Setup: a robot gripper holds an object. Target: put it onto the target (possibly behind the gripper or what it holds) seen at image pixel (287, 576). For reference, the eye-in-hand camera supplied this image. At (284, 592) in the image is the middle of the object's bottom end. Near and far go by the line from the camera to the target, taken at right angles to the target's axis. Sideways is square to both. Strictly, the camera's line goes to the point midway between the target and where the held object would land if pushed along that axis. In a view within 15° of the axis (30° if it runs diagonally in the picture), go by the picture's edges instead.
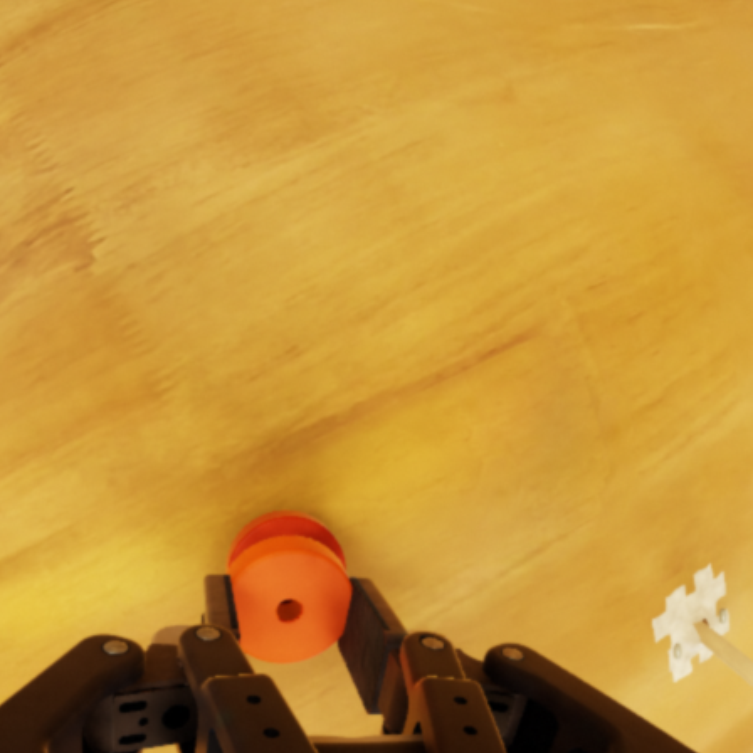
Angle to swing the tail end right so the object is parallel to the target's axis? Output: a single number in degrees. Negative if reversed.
4

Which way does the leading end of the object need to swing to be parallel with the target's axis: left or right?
left

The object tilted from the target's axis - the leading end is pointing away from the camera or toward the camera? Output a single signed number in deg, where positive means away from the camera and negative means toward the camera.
-8

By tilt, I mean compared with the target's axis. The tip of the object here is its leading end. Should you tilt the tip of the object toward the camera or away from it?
away
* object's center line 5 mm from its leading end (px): (286, 601)
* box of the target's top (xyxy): [227, 517, 346, 631]
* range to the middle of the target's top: 18.6 cm
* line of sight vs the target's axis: 21°
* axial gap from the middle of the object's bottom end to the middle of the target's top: 11 mm
